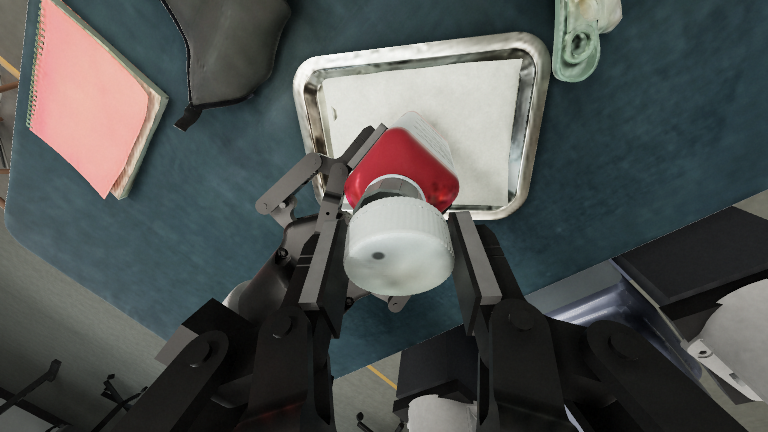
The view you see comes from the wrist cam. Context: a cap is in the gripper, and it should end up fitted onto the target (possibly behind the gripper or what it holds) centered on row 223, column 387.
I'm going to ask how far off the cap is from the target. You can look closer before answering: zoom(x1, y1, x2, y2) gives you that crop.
zoom(320, 130, 500, 310)
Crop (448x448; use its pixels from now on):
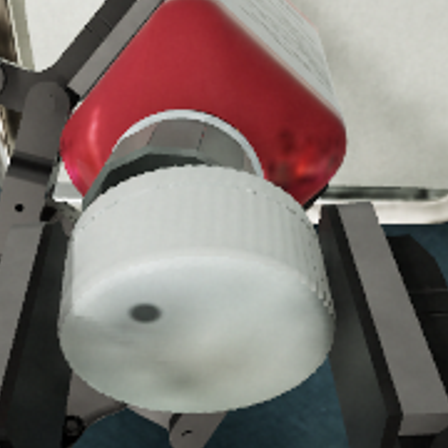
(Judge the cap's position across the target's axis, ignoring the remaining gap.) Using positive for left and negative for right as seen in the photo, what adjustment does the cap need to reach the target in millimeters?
+5.3 mm
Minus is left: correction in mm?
-5.3 mm
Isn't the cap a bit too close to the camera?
Yes
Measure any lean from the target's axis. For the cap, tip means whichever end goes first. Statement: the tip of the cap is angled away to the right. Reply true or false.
false
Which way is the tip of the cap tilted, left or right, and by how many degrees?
Left, 13 degrees
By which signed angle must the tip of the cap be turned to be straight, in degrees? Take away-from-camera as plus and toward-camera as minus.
+15°
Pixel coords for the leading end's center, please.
x=192, y=258
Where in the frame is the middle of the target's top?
x=168, y=232
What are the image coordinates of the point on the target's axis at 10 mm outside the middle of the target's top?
x=159, y=259
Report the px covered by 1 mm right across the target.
5.3
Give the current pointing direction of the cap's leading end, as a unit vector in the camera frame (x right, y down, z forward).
[0.00, -0.70, 0.72]
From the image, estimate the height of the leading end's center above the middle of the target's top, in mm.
13.8 mm
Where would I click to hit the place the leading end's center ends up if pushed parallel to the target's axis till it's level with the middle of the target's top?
x=201, y=219
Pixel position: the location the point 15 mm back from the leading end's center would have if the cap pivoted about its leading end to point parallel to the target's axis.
x=178, y=311
